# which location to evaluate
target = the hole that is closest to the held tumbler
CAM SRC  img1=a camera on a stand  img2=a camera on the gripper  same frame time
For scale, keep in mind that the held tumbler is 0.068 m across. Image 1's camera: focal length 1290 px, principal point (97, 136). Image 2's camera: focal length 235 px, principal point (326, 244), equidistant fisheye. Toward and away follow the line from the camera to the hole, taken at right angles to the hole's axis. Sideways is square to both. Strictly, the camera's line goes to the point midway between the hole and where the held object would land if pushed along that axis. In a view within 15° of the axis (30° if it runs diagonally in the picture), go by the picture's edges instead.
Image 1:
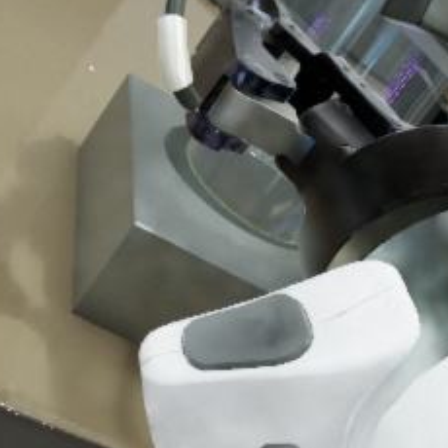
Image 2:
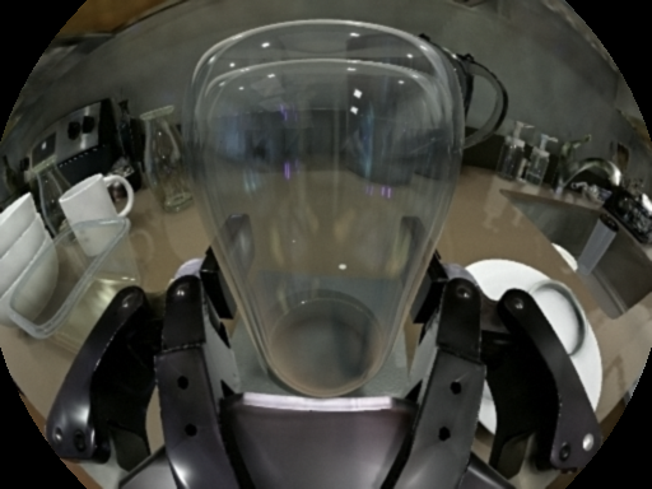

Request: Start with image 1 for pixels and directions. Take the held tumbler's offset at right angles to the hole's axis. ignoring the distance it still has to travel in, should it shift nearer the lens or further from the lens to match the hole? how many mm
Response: further from the lens, 2.6 mm

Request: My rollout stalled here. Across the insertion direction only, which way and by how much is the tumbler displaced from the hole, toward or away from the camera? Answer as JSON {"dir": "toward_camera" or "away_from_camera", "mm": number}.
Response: {"dir": "toward_camera", "mm": 2.6}

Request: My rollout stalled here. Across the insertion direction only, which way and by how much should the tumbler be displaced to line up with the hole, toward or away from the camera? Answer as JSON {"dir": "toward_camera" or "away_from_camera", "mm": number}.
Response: {"dir": "away_from_camera", "mm": 2.6}

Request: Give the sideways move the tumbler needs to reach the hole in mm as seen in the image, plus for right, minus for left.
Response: -4.9 mm
